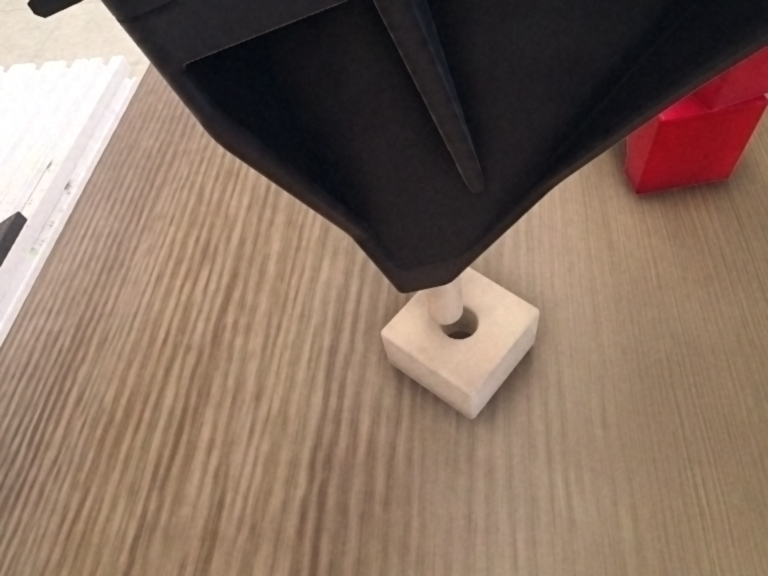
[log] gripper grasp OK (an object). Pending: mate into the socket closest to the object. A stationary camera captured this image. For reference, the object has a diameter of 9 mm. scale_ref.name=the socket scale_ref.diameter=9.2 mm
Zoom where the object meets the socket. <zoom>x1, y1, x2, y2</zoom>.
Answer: <zoom>400, 260, 500, 360</zoom>
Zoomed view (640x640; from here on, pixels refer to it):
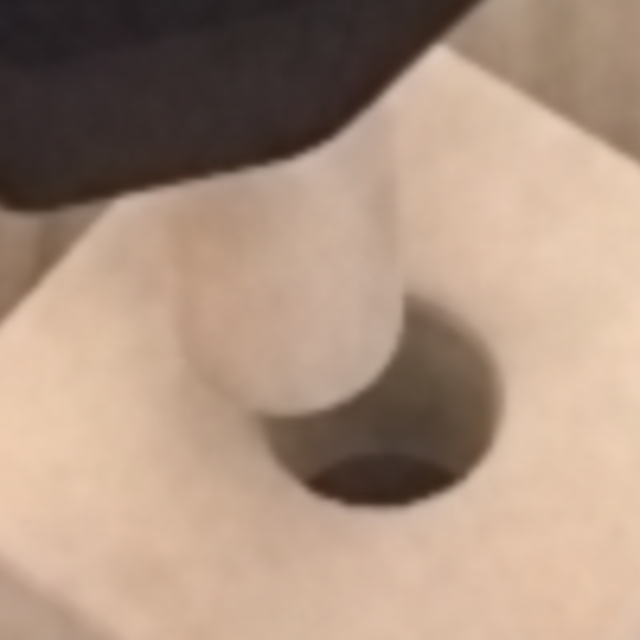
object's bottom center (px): [287, 320]
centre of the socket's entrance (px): [378, 394]
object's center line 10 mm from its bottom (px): [277, 177]
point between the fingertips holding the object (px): [164, 27]
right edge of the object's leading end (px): [402, 314]
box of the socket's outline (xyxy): [258, 293, 501, 501]
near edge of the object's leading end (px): [293, 419]
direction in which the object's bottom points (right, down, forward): [0.13, 0.56, 0.82]
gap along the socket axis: 1.7 mm
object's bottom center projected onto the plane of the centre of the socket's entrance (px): [289, 343]

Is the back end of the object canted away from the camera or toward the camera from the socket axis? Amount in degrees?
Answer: 1° away

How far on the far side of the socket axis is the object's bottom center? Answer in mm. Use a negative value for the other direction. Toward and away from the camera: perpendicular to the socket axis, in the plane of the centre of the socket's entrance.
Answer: 2.6

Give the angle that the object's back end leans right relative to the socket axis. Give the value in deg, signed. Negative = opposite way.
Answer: 0
